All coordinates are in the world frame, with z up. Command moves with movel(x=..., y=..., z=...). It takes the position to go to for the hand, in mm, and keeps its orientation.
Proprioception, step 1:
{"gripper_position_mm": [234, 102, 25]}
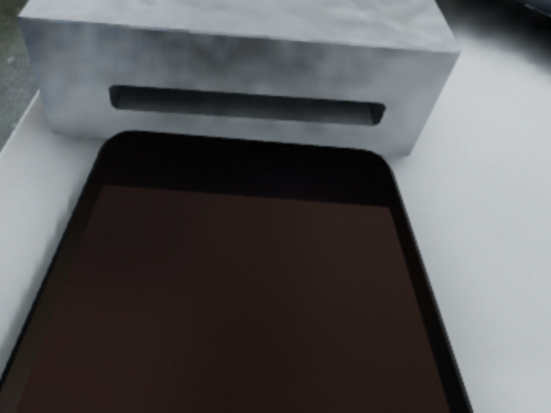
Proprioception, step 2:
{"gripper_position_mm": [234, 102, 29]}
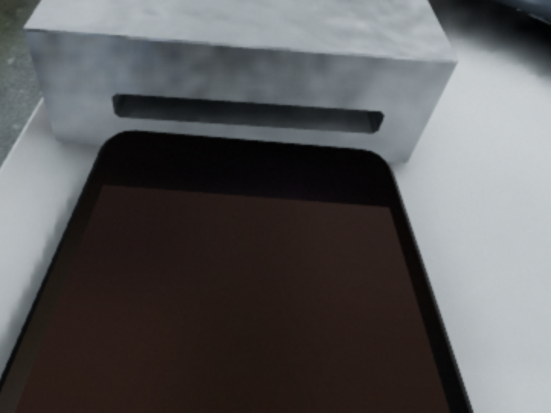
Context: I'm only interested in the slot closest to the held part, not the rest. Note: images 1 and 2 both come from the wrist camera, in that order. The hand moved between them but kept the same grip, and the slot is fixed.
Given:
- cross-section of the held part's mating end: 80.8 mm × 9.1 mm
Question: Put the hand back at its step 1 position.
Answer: movel(x=234, y=102, z=25)
